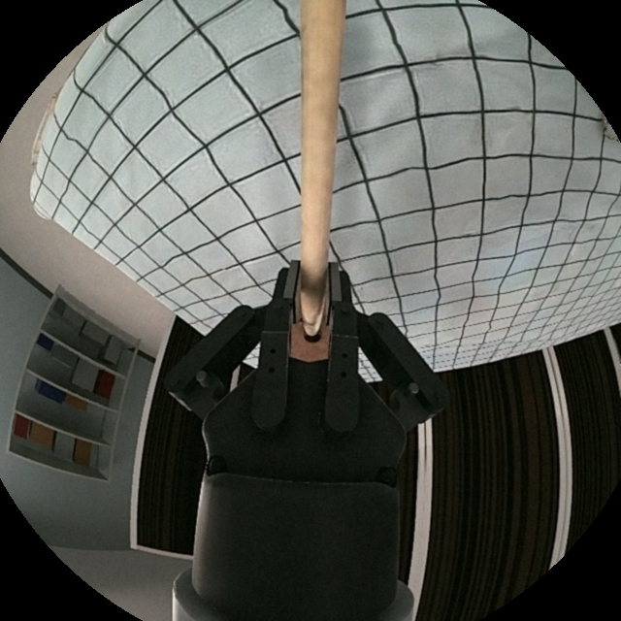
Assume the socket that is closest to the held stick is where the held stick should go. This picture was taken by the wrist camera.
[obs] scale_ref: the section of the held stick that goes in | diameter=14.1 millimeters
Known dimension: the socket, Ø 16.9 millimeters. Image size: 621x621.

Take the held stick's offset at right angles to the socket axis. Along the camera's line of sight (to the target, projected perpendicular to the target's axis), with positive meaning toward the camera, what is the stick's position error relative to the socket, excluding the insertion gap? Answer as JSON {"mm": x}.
{"mm": -2.3}
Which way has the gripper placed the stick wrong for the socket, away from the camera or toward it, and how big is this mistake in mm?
Away from the camera, 2.3 mm.
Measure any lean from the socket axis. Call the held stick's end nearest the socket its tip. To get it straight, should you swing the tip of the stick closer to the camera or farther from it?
farther
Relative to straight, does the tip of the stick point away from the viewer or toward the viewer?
toward
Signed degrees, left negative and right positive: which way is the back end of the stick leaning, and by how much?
+2°
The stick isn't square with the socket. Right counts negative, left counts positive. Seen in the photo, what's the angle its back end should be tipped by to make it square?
2°
